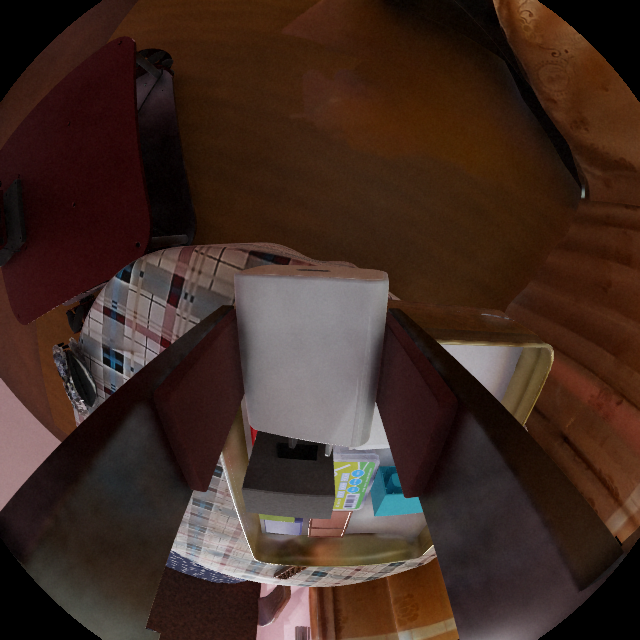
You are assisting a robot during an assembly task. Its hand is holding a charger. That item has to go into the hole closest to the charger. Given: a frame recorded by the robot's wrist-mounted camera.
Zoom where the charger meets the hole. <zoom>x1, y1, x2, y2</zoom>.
<zoom>230, 280, 420, 470</zoom>
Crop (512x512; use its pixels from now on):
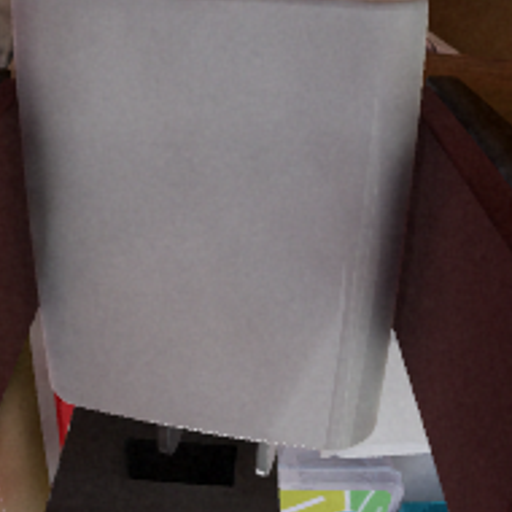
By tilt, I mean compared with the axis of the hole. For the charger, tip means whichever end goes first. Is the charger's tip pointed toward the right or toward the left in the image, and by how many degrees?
Toward the right, 3.1°
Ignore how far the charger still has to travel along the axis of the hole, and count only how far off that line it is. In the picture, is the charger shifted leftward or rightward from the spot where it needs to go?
It's shifted rightward.
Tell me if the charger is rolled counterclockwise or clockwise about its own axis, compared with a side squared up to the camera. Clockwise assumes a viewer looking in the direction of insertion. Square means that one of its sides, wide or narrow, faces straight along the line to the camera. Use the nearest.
clockwise
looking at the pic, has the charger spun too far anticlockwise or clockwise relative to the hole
clockwise
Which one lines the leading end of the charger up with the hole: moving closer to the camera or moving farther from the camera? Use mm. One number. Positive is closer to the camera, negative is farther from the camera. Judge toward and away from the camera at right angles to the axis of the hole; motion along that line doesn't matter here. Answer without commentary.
-1.9
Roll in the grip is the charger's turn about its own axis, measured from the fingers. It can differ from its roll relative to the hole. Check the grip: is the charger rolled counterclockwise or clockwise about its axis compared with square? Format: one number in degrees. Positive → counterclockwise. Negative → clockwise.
-15.1
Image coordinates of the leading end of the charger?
[218, 458]
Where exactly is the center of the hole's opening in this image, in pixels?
[178, 461]
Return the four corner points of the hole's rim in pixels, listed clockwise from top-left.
[124, 436], [237, 445], [236, 487], [116, 477]
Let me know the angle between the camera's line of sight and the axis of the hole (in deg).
42.8
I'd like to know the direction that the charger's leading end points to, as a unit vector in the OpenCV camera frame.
[-0.02, 0.95, 0.31]
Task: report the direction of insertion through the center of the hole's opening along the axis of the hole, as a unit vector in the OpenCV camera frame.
[-0.07, 0.94, 0.32]
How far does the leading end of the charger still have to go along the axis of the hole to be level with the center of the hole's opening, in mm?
3.2 mm
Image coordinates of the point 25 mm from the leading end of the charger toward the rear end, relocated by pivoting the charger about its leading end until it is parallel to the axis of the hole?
[230, 303]
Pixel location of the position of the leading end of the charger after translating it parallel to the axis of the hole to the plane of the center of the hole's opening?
[216, 474]
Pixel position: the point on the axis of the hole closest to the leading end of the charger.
[179, 446]
